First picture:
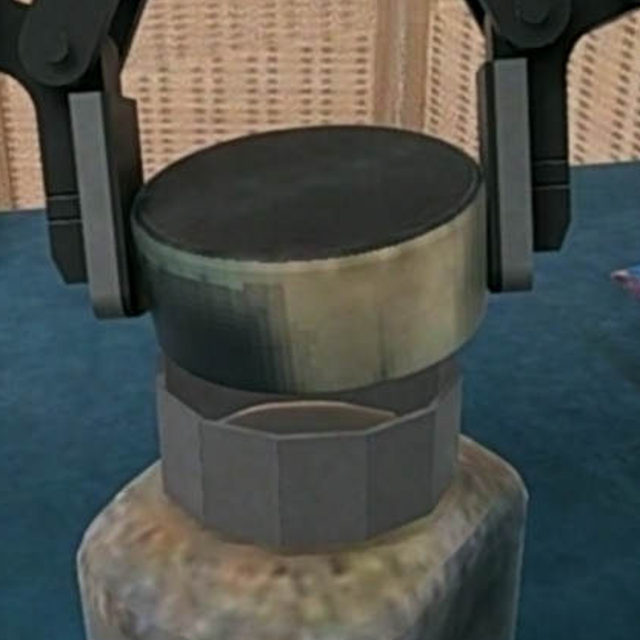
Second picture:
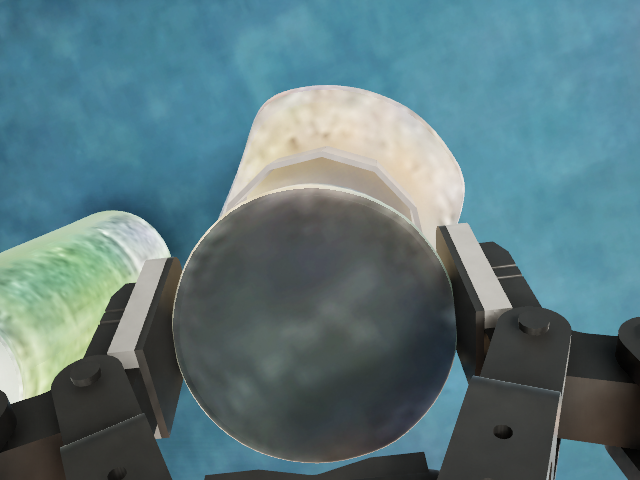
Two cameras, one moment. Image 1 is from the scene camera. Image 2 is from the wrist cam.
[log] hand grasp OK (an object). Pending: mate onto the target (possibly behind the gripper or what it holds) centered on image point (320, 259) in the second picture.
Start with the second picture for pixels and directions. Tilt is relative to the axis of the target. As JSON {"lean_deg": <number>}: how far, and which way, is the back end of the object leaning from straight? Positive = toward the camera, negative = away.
{"lean_deg": 6}
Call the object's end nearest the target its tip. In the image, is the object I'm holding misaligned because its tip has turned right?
No
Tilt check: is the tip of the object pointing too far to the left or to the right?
left
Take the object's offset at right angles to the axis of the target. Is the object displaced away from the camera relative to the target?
Yes
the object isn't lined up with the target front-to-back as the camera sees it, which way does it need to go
forward, toward the camera
